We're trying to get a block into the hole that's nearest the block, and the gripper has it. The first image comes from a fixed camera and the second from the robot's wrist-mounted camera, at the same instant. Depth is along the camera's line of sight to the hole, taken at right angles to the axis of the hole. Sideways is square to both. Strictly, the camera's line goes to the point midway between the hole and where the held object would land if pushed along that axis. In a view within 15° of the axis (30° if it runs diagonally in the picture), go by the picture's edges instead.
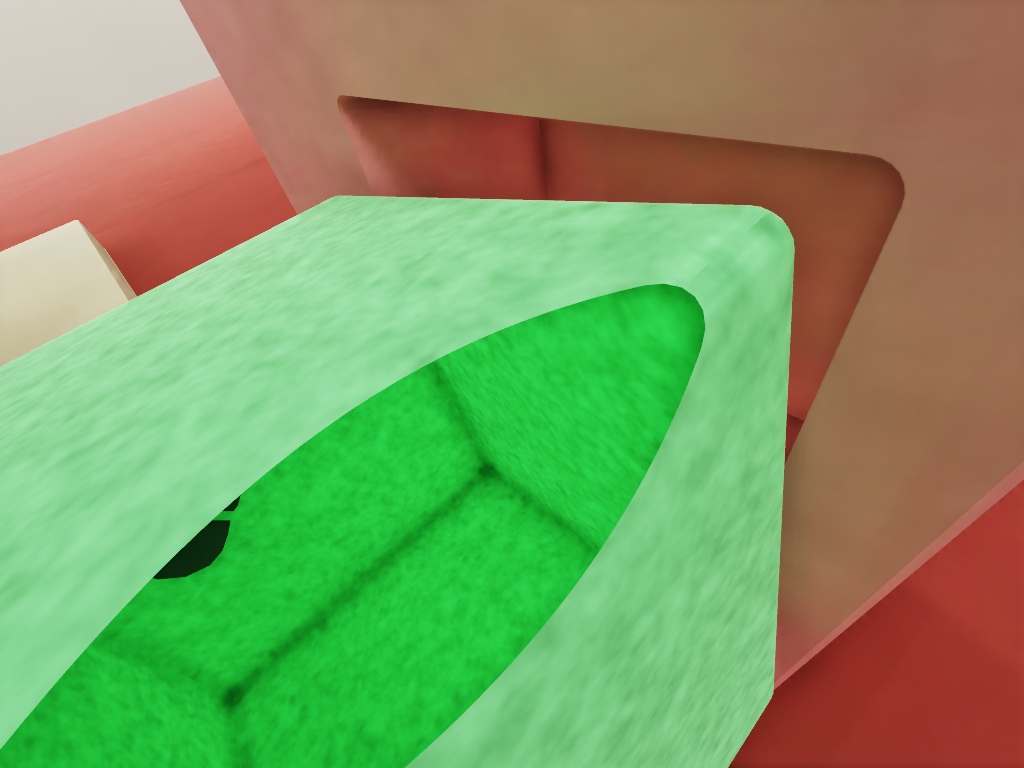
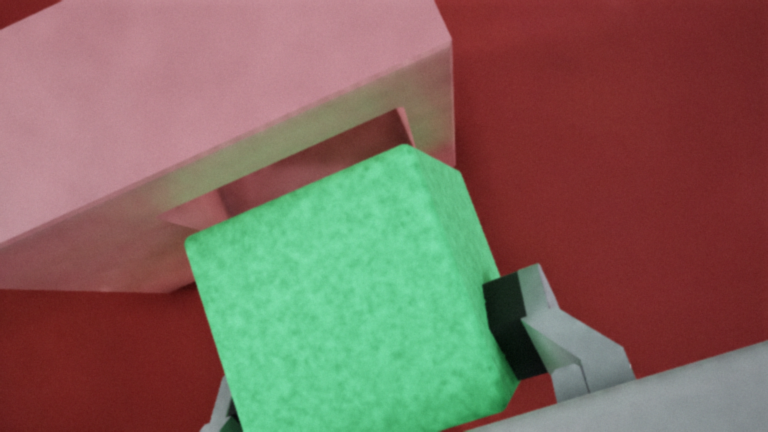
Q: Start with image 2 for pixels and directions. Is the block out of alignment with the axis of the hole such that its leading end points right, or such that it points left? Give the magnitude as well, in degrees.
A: right, 3 degrees

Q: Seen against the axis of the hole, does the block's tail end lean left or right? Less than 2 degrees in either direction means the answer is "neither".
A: left

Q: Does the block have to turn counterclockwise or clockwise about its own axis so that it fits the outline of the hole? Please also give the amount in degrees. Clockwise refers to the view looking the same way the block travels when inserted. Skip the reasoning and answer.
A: clockwise, 12 degrees

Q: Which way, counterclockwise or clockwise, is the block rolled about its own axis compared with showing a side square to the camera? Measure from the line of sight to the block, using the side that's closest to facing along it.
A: counterclockwise

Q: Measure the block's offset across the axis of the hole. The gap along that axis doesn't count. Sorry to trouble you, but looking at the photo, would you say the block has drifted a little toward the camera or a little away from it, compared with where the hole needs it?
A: away

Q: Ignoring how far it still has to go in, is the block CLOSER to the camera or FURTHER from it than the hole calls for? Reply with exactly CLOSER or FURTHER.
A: FURTHER

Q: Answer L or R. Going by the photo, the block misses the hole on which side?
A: R

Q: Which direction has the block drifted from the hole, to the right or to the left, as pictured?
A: It has drifted to the right.

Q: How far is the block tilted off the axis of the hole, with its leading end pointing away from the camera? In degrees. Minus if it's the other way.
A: -1

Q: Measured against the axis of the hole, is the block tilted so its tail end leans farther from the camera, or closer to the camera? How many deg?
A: farther, 1 degree
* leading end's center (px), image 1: (545, 420)
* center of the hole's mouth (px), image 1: (543, 360)
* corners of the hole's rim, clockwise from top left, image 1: (332, 94), (922, 160), (726, 592), (459, 404)
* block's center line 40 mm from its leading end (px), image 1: (237, 692)
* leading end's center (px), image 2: (335, 199)
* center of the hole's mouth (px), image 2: (306, 184)
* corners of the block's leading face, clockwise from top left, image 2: (178, 238), (407, 139), (459, 168), (286, 239)
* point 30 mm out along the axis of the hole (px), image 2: (352, 295)
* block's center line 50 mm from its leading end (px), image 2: (402, 390)
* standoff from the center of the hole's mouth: 5.7 mm
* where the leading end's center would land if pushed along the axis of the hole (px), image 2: (326, 179)
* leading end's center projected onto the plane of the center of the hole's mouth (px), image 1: (574, 392)

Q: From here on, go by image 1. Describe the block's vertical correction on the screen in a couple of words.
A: Move it up

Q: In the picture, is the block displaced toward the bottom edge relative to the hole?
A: Yes
